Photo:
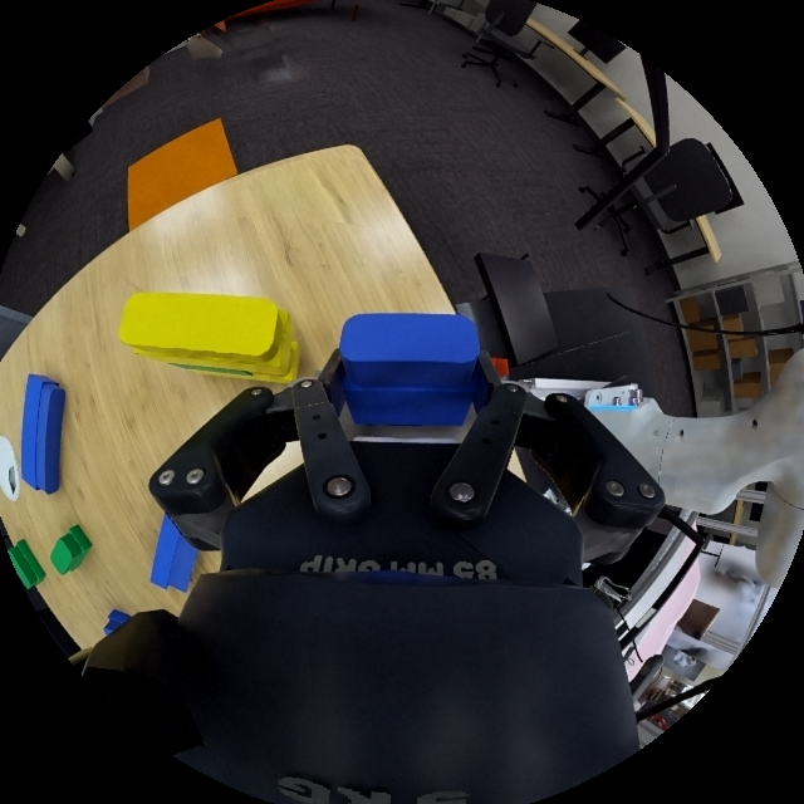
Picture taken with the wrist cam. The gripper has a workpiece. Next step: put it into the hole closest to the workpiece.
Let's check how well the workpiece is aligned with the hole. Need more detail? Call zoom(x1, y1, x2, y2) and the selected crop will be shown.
zoom(340, 310, 530, 500)
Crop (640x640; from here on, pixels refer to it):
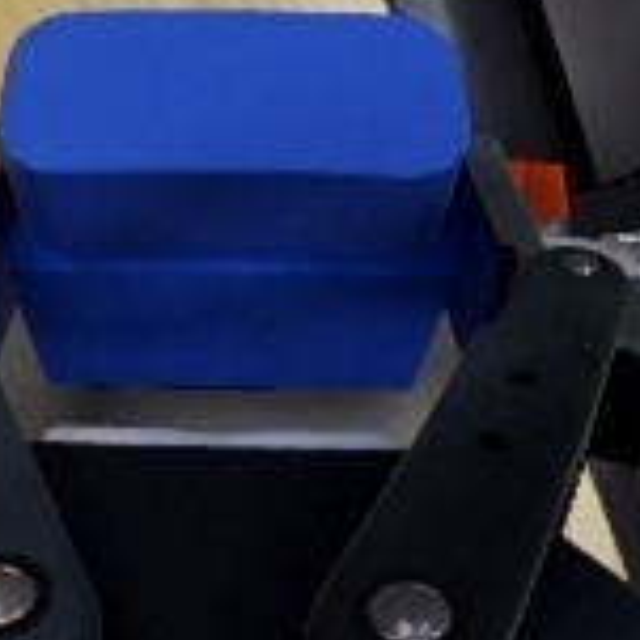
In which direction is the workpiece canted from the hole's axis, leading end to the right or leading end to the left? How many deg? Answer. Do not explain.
Right, 0.5°
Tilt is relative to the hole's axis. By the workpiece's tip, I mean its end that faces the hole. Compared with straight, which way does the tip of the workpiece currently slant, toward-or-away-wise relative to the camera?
Away from the camera
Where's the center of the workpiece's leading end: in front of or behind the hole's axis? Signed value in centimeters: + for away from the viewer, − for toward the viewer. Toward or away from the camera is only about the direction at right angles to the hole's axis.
-0.36
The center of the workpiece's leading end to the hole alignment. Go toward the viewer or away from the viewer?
Away
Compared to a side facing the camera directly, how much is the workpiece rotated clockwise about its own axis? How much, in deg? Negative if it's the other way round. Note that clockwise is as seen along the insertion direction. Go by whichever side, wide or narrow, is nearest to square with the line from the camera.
+0.1
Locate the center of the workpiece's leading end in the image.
(231, 306)
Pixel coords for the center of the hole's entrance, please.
(230, 308)
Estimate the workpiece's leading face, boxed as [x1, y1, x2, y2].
[45, 231, 414, 389]
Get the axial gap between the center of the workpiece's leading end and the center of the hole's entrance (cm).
0.62 cm
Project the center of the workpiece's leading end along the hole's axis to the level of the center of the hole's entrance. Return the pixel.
(230, 324)
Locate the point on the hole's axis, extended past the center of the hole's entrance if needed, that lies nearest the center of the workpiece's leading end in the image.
(230, 289)
